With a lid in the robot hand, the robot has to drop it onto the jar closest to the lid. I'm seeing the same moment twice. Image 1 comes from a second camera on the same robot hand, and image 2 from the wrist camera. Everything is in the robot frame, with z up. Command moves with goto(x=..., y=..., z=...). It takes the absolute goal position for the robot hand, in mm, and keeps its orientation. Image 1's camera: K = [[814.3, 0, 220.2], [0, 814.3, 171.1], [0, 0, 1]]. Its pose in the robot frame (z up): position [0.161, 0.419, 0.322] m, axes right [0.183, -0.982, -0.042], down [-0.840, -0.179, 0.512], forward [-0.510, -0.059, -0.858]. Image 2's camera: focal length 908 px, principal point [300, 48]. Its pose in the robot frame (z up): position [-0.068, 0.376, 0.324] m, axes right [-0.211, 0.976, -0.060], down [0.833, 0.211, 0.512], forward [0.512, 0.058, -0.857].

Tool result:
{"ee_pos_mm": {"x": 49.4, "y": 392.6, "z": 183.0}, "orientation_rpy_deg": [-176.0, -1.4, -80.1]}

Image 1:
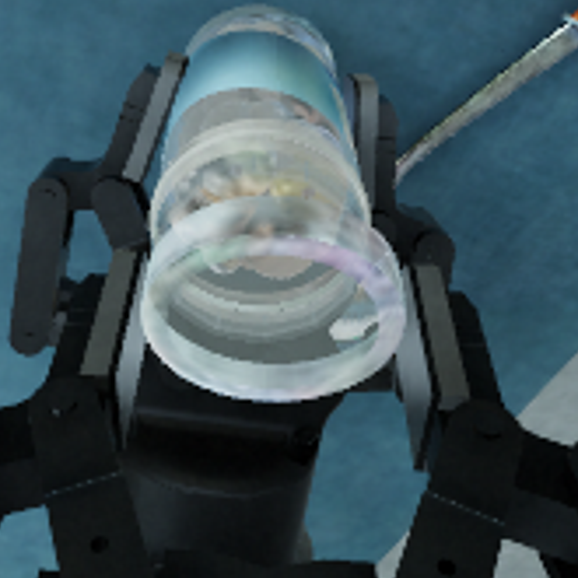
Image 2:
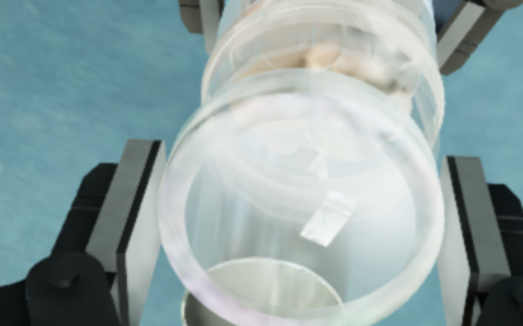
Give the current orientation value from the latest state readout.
[-176.0, -1.4, -80.1]
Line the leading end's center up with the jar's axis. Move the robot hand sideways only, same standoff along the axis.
goto(x=46.2, y=394.1, z=183.0)
